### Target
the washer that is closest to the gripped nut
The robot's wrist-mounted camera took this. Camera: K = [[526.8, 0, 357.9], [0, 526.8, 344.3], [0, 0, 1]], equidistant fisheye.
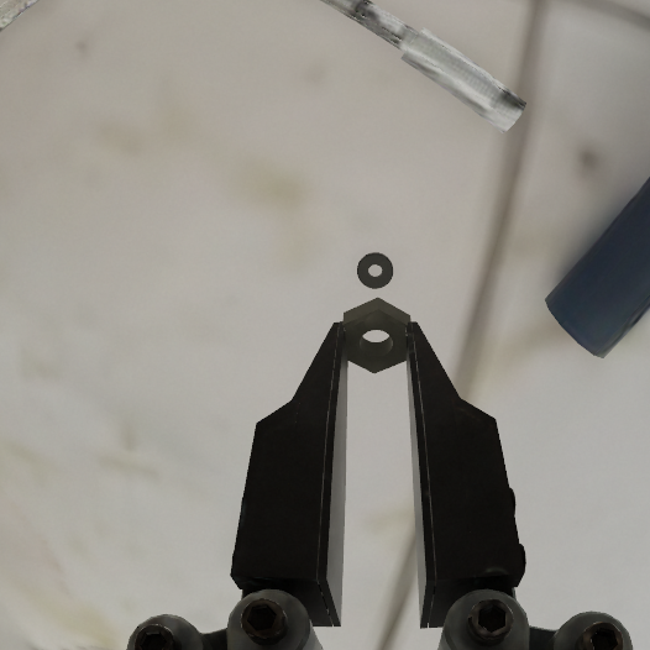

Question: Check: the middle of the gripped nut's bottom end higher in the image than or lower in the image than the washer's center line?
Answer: Higher
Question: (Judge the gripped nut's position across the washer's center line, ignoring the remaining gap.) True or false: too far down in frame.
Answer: False
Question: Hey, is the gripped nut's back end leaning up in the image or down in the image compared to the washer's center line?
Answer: Down
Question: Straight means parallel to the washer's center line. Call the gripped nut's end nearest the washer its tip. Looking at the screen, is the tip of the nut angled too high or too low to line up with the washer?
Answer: Too high
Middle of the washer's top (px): (375, 271)
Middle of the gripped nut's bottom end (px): (375, 327)
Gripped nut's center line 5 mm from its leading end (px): (376, 341)
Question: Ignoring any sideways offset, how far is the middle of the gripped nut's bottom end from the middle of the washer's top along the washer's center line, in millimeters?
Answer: Hard to tell when looking along the axis: about 59 to 79 mm. A look from the side would settle it.
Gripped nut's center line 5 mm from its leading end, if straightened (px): (376, 335)
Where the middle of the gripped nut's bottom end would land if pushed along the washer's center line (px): (374, 259)
